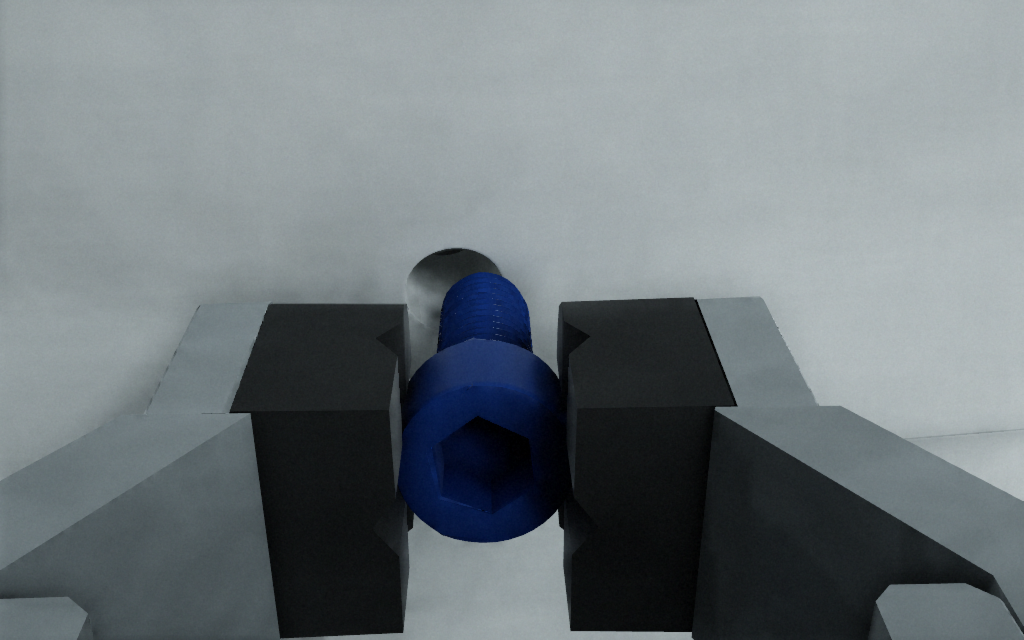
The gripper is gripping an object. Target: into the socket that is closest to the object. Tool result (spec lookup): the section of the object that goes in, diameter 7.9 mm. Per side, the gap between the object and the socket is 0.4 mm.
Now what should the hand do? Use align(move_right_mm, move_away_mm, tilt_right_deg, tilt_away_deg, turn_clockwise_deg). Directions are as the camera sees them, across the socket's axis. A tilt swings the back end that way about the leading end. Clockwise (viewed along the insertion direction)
align(-2.4, -2.0, 4, 13, 0)
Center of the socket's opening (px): (454, 291)
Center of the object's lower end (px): (484, 313)
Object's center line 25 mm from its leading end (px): (484, 447)
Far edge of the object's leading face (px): (490, 353)
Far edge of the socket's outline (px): (461, 331)
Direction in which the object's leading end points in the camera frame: [-0.02, -0.38, 0.93]
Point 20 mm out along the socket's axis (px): (477, 435)
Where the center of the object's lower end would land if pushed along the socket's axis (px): (483, 305)
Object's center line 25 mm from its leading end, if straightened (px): (522, 508)
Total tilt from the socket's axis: 14 deg
